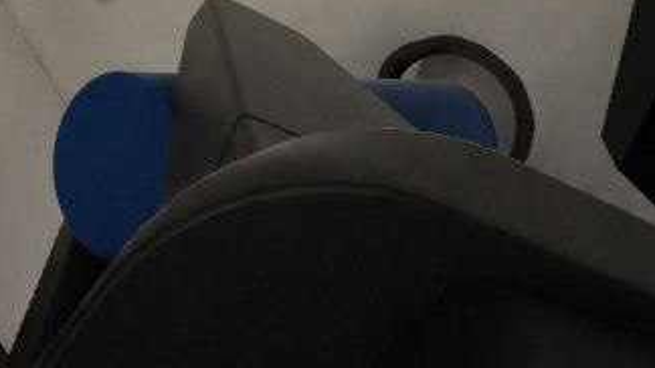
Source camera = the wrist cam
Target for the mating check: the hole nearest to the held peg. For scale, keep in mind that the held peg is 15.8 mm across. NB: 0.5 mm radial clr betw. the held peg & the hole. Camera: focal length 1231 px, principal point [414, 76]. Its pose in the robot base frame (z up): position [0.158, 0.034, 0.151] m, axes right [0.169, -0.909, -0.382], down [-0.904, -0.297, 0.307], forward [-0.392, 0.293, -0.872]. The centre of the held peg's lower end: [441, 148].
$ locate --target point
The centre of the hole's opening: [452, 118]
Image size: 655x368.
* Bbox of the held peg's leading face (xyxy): [385, 80, 500, 217]

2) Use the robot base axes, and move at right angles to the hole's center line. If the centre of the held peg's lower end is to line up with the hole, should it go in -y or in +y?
+y
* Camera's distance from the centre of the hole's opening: 15.5 cm

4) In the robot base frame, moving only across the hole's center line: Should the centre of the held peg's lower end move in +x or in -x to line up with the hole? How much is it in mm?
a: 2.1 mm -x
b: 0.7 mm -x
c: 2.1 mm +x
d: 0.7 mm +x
a

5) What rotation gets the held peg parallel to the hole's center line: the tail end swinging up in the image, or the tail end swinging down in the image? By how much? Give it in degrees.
Down, 17°

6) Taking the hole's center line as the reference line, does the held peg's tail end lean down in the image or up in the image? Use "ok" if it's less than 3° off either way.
Up
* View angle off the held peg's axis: 33°

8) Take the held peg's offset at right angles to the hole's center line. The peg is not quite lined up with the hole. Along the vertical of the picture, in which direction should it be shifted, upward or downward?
Downward

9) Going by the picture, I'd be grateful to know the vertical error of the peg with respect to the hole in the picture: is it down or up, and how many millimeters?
Up, 1.5 mm

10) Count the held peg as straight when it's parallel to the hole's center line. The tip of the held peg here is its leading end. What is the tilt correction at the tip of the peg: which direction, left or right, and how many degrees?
Left, 13°

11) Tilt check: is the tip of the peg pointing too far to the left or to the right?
right
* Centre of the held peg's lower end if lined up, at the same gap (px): [413, 155]
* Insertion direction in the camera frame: [0.38, -0.31, 0.87]

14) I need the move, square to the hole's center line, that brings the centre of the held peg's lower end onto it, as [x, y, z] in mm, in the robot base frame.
[-2.1, 3.2, 0.0]
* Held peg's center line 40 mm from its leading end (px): [193, 162]

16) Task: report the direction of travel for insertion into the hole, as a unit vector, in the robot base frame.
[0.00, 0.00, -1.00]

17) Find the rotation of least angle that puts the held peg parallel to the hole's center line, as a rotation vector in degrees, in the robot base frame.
[16, -14, 0]
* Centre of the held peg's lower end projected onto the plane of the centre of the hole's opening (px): [478, 111]
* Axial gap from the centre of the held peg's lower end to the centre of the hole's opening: 13.0 mm
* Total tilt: 22°
